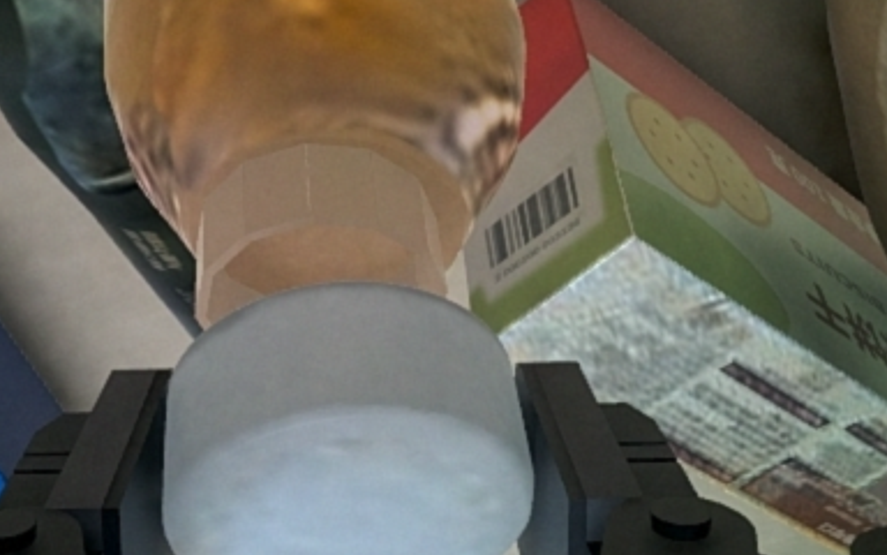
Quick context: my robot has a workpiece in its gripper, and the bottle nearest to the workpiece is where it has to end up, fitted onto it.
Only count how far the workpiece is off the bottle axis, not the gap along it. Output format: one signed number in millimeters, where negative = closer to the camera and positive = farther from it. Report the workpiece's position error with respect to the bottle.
-13
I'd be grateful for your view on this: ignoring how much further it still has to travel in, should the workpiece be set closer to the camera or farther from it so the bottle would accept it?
farther
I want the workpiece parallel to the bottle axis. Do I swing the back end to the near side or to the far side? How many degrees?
0°
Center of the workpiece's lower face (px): (340,393)
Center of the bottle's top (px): (321,305)
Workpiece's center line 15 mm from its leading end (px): (349,510)
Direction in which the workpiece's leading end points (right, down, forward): [-0.08, -0.67, 0.74]
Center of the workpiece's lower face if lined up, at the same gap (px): (329,460)
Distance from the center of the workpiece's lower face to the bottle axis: 13 mm
